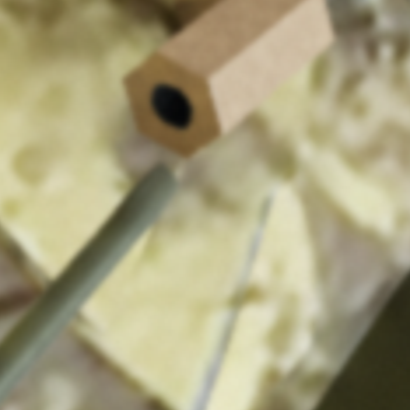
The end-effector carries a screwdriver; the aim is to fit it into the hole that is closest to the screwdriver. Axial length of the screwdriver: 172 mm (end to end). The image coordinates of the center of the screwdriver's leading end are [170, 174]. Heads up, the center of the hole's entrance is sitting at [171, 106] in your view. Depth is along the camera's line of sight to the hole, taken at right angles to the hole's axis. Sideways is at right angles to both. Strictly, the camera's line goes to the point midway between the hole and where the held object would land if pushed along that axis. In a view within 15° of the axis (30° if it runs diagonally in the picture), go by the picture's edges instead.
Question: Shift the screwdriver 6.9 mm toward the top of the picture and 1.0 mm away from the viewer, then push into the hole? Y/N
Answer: No. Tilt the screwdriver's tail end 6° toward the top of the picture, pivoting on its leading end. Then make that move, and slide it straight in.
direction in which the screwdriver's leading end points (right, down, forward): [0.60, -0.54, 0.59]
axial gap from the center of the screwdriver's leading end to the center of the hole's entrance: 9.5 mm
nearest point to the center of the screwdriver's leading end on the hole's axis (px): [131, 138]
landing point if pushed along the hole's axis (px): [209, 140]
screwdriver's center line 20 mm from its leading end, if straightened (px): [81, 249]
